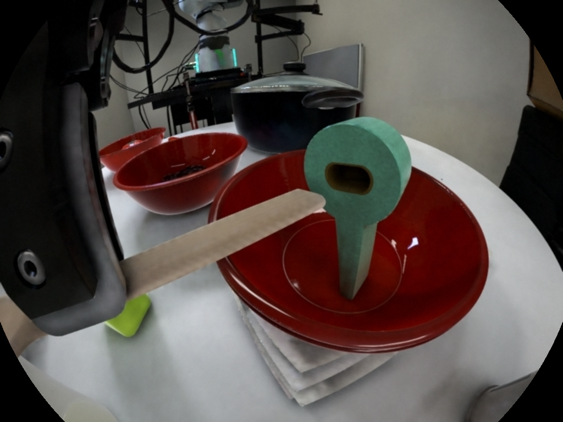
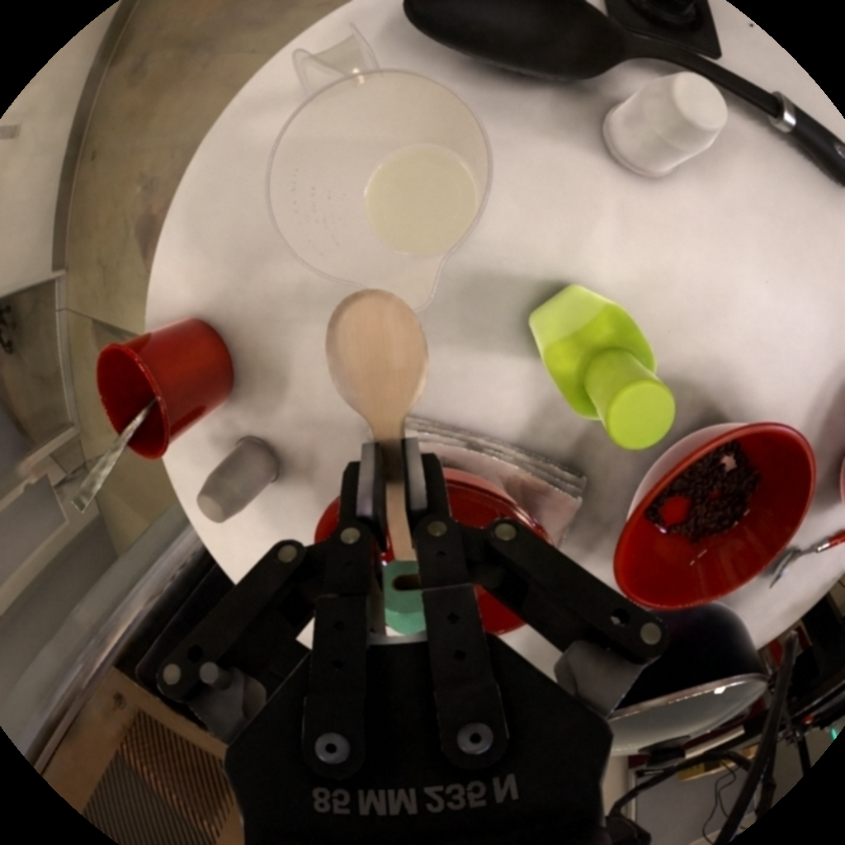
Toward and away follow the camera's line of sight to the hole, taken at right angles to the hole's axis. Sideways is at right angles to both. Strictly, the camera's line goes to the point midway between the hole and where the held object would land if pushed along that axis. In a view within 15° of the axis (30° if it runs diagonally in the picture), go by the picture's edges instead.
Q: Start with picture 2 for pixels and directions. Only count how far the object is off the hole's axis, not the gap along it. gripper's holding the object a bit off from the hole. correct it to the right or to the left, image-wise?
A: to the left
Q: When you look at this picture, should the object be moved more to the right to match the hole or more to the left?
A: left
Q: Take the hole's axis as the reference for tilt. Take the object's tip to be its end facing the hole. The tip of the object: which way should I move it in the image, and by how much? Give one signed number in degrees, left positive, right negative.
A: -4°
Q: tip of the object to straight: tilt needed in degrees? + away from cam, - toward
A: -9°
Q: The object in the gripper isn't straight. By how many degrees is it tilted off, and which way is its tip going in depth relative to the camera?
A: 9°, tip away from the camera
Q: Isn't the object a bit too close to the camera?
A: Yes
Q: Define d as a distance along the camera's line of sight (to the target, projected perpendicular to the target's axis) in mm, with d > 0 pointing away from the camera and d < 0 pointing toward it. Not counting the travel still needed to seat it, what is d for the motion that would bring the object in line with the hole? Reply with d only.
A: 1.9
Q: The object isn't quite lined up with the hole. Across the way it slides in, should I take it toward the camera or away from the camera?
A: away
